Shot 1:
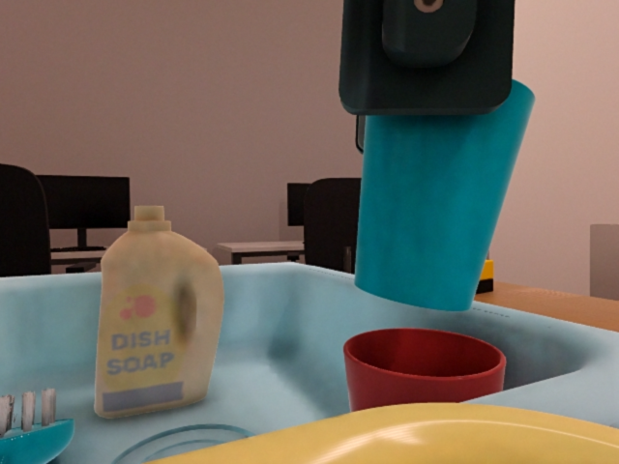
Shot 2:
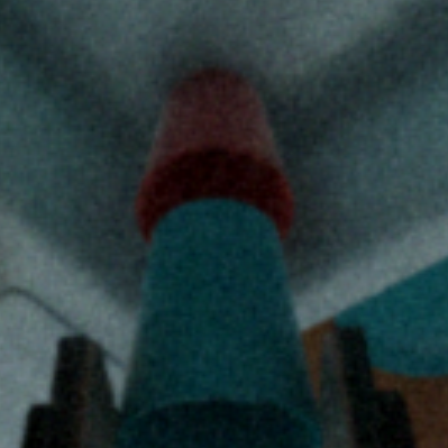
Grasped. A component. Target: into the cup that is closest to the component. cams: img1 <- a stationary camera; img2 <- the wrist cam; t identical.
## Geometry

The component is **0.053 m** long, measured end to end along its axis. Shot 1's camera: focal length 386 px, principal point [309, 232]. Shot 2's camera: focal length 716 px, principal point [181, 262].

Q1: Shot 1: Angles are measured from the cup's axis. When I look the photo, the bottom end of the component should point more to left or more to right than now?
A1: right
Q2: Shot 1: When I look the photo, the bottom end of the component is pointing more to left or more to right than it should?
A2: left
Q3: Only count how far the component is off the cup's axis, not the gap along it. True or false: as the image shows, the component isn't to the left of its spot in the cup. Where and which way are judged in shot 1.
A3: False
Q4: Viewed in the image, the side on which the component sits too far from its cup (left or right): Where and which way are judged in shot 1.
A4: Left
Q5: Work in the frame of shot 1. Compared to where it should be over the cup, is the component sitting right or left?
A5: left
